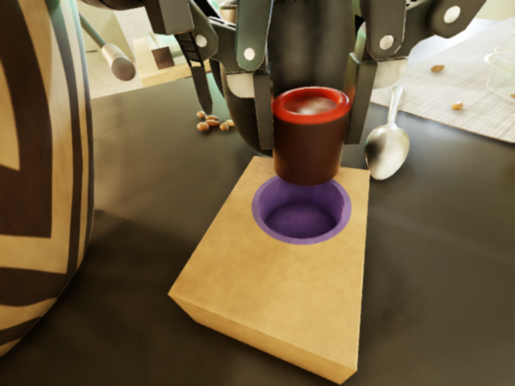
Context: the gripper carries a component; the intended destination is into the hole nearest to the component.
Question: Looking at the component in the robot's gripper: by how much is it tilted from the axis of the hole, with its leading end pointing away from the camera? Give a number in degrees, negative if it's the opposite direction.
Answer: 0
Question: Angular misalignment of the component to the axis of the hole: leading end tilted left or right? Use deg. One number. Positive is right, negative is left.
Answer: -1
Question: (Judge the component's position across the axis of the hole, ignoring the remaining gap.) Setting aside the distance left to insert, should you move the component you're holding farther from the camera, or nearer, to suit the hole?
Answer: Nearer
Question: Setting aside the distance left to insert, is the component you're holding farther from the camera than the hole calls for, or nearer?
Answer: Farther
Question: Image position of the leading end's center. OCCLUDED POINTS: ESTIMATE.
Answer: [305, 164]
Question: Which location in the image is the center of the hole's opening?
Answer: [300, 202]
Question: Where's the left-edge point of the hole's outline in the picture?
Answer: [257, 200]
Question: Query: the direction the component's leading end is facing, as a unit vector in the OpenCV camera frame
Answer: [0.11, 0.71, 0.70]
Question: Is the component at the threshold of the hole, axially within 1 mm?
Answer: yes
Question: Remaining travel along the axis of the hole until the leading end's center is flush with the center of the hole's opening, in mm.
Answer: 0 mm
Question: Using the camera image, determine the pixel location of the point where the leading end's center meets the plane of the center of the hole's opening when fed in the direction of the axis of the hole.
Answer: [305, 164]
